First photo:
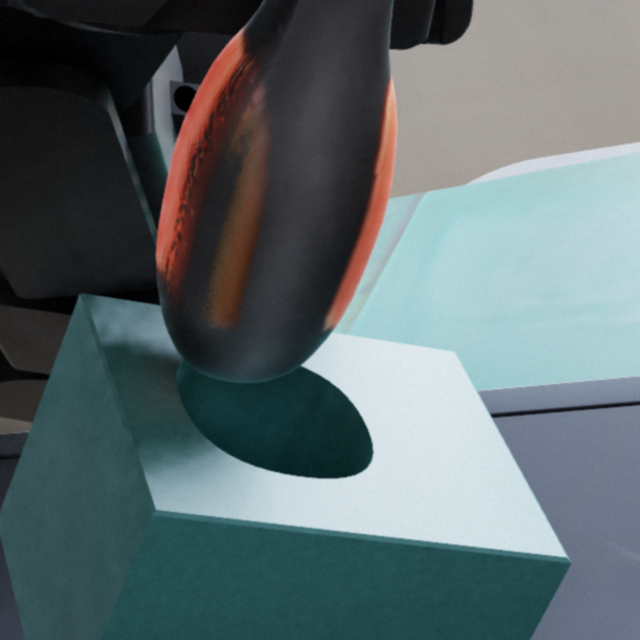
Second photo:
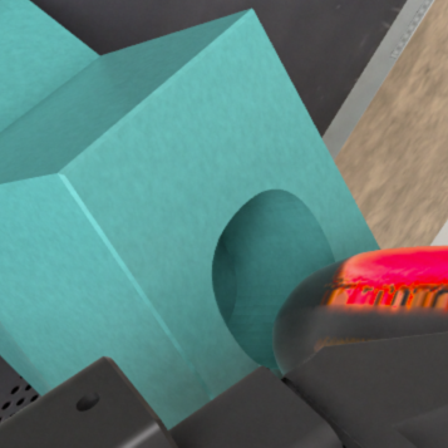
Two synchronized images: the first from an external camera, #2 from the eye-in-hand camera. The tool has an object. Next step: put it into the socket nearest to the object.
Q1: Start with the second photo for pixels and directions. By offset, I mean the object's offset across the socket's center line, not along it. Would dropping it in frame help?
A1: No
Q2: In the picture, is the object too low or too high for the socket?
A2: It's too low in the picture.
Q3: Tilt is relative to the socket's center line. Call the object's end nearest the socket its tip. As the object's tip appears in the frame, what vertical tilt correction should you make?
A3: Tip tilted down
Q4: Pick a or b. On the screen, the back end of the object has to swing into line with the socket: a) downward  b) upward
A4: b
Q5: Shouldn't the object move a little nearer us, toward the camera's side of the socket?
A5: No
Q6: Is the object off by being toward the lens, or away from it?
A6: Toward the lens, 0.7 mm.
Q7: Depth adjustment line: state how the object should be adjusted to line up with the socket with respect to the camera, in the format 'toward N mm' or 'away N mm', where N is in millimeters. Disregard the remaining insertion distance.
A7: away 0.7 mm
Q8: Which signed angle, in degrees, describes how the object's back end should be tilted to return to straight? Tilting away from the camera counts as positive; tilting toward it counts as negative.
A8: -7°
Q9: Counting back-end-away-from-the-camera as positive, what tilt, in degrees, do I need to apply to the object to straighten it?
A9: -7 degrees
